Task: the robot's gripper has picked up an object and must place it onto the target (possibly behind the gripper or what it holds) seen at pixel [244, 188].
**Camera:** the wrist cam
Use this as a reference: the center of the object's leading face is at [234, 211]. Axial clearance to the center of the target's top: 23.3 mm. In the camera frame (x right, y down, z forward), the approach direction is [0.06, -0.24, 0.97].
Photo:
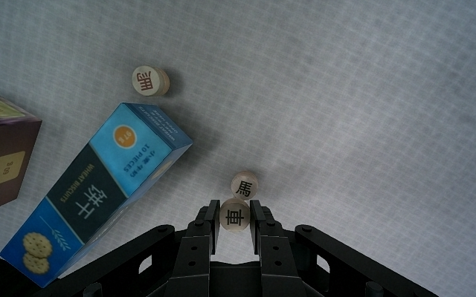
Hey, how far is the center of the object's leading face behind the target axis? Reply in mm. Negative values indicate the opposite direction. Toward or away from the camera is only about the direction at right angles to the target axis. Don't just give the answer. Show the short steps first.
Leading end at [234, 211], target at [244, 188]
Gap along the axis ≈ 23.3 mm
Pushed straight on, it lands at [236, 198]
Its miss has a component of 10.0 px away from the viewer
Scale that way ≈ 0.99 px/mm
Offset = 10.0 / 0.99 = 10.1 mm
=> 10.1
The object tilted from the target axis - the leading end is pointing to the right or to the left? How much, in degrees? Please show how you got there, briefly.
Leading end at [234, 211]
10 mm back along its center line: [234, 217]
If it were straight, that would be at [233, 219]
The difference has a component of 0.7 px to the right
At about 1.31 px/mm, that's 0.7 / 1.31 = 0.5 mm
Its rear end leans asin(0.5 / 10) = 3° that way, so its leading end points to the left
=> Left, 3°
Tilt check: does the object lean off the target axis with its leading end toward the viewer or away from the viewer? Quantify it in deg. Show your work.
Leading end at [234, 211]
10 mm back along its center line: [234, 217]
If it were straight, that would be at [233, 219]
The difference has a component of 1.8 px toward the viewer
At about 1.16 px/mm, that's 1.8 / 1.16 = 1.6 mm
Its rear end leans asin(1.6 / 10) = 9° that way, so its leading end points away from the viewer
=> Away, 9°
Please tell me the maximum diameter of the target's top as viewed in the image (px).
27 px
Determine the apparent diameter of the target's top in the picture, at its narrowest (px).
24 px
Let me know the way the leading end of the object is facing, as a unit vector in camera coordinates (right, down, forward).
[-0.01, -0.09, 1.00]
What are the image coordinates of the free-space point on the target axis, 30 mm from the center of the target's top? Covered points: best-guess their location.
[243, 205]
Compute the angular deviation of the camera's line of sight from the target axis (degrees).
25°
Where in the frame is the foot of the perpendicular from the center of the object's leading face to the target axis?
[243, 201]
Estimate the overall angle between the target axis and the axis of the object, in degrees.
9°
